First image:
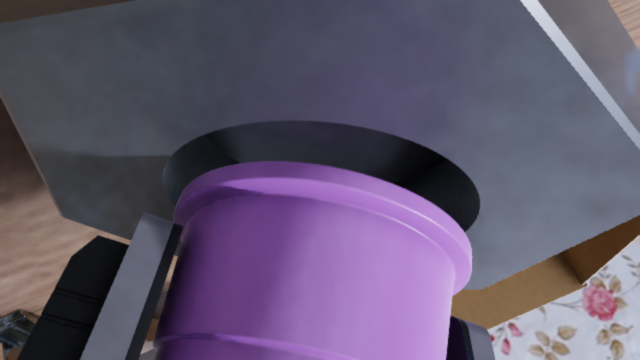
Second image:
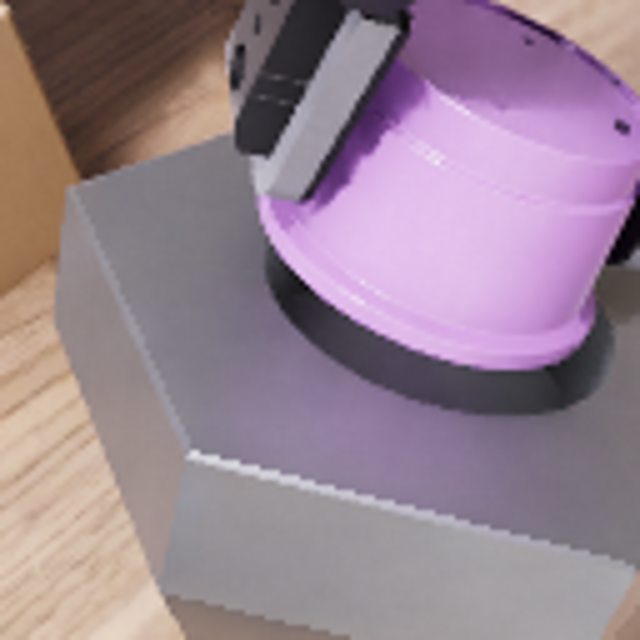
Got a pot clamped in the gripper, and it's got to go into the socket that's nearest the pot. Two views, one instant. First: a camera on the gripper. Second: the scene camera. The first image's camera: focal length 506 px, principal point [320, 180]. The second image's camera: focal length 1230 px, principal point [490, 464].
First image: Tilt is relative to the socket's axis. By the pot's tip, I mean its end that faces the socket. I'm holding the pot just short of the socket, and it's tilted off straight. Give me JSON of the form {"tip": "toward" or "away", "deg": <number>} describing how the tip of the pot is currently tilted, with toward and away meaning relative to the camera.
{"tip": "away", "deg": 3.5}
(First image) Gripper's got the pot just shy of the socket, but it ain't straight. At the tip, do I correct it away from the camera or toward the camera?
Toward
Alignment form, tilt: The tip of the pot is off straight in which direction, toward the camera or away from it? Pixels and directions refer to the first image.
The tip is off straight by 3.5° away from the camera.
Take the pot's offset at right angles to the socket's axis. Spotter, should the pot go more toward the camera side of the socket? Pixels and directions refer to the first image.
Yes
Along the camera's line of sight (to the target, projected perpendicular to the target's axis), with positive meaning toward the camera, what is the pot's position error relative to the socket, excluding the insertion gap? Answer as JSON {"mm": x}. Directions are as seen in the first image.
{"mm": -5}
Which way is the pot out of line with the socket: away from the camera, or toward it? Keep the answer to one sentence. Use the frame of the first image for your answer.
It is out of line away from the camera.
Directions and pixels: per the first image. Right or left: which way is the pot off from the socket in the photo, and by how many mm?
Right, 1 mm
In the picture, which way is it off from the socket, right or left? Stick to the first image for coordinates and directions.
right
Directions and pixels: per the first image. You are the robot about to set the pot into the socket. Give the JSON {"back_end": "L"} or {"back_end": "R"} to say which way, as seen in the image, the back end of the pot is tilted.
{"back_end": "L"}
